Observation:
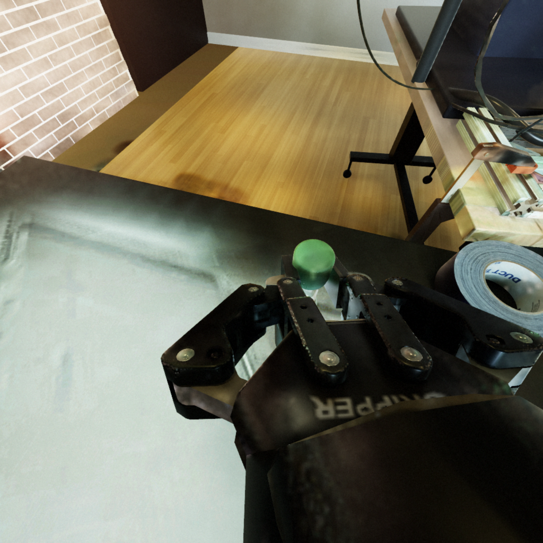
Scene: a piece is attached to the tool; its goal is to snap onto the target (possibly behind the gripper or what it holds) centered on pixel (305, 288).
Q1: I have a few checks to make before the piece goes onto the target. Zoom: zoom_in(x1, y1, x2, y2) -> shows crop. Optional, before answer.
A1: zoom_in(260, 230, 360, 330)
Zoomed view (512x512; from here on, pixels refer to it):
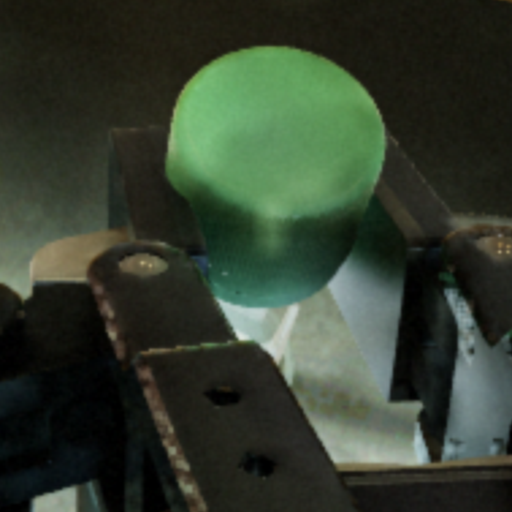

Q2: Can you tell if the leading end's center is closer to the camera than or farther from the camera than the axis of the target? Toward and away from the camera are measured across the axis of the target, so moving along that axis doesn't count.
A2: closer

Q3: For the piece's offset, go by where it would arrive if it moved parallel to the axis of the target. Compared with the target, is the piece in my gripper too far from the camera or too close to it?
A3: It's too close to the camera.

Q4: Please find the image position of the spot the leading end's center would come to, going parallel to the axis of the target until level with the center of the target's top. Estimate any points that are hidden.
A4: (228, 325)

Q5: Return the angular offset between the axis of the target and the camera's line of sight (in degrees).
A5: 28

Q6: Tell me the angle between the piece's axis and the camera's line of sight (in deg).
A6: 32

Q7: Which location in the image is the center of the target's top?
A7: (232, 299)

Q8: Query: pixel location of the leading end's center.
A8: (253, 225)

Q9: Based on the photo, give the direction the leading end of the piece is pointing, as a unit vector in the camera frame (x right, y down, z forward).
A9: [0.00, 0.52, 0.85]

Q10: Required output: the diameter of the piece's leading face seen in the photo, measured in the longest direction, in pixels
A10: 189

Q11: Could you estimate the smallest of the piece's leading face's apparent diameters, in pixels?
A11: 158

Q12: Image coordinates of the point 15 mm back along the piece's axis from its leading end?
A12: (270, 162)

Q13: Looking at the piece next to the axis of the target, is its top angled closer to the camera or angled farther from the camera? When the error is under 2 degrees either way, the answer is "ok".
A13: ok
